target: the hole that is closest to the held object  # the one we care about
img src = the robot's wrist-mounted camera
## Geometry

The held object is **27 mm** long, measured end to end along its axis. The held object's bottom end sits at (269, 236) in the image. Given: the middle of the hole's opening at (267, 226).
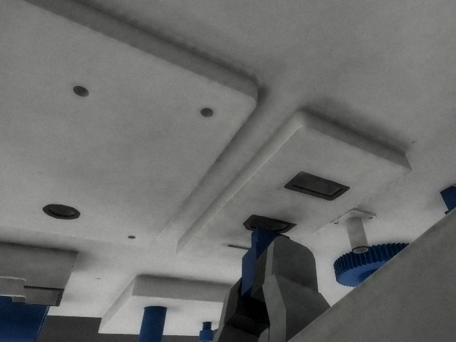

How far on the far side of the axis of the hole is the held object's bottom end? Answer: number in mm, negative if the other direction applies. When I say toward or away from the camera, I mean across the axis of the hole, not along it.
2.7

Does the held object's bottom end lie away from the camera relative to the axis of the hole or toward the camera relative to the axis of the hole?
away

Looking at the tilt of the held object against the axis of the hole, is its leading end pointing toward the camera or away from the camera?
away

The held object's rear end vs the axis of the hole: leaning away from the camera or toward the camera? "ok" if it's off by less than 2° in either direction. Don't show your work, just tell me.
toward
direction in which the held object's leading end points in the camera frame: [-0.06, -0.55, 0.83]
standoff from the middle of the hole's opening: 3.9 mm
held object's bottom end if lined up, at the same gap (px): (268, 234)
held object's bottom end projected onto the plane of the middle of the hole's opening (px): (269, 228)
